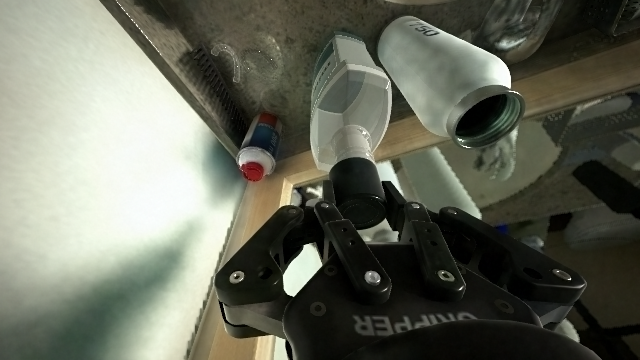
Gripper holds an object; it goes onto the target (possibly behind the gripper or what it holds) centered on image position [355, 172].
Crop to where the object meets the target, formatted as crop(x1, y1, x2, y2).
crop(300, 140, 410, 250)
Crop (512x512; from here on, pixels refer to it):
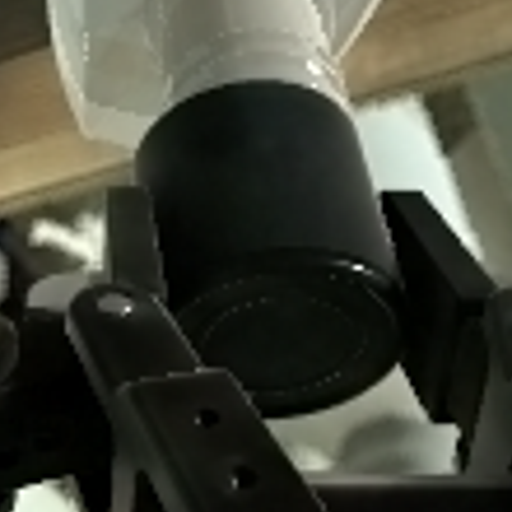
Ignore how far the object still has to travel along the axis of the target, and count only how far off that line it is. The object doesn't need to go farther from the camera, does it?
Yes, it does.
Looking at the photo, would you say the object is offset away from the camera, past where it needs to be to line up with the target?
No
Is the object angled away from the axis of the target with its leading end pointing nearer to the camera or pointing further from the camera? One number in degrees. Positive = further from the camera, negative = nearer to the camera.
0.3
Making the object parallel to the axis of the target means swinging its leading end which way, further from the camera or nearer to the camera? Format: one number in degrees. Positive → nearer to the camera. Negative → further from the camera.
0.3
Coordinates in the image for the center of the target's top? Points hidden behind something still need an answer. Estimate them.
[258, 149]
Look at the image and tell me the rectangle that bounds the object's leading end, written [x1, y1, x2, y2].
[131, 78, 360, 244]
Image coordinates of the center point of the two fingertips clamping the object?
[254, 235]
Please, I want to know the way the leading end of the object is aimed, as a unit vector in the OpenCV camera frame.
[-0.01, -0.69, 0.72]
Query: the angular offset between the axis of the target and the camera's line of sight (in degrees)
43.2°
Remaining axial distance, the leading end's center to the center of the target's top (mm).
6 mm
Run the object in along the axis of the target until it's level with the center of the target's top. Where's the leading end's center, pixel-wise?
[241, 144]
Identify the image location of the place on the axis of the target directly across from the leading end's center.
[262, 173]
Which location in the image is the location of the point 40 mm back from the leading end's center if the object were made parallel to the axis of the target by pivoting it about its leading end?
[275, 347]
